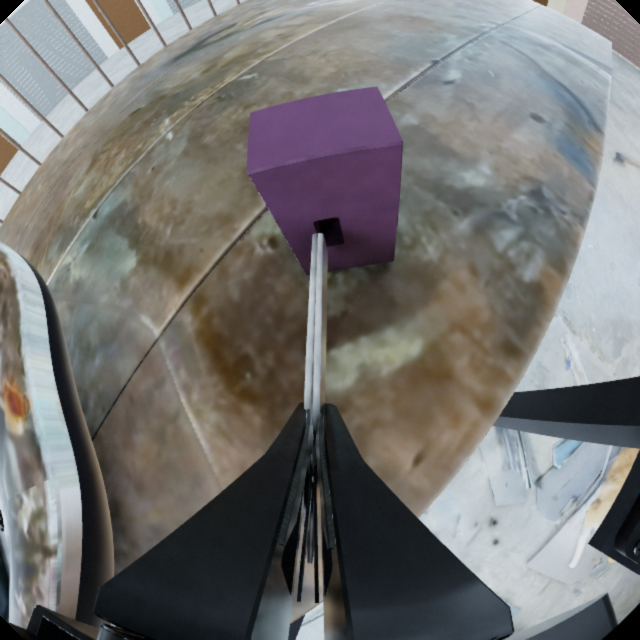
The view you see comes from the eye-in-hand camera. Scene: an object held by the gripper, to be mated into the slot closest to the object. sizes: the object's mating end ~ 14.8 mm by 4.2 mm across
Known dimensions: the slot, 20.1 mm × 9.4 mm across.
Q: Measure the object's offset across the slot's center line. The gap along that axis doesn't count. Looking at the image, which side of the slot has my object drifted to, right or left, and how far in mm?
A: Left, 4 mm

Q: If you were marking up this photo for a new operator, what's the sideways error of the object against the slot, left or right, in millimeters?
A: Left, 4 mm

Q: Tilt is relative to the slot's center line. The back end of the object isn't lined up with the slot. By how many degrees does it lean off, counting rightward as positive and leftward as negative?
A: -8°

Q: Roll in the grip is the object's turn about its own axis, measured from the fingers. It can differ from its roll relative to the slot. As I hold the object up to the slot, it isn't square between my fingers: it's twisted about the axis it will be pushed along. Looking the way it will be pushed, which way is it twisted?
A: Counterclockwise
